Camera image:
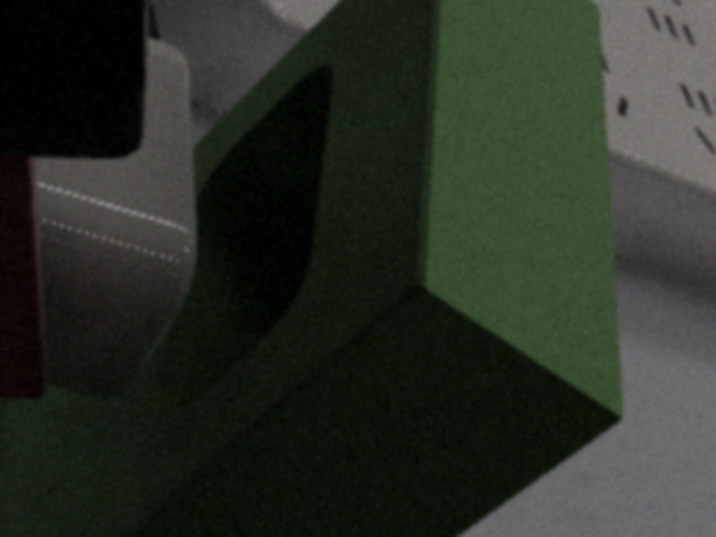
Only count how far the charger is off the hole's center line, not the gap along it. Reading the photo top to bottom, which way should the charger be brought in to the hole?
Toward the top
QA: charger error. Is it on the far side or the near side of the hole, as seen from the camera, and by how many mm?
Far side, 3.9 mm
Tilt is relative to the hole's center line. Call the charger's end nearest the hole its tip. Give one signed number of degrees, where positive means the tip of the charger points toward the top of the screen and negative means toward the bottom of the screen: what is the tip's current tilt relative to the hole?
15
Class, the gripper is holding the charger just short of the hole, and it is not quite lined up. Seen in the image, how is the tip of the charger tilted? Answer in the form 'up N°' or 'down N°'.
up 15°
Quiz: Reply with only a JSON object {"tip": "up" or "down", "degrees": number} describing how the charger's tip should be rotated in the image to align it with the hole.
{"tip": "down", "degrees": 15}
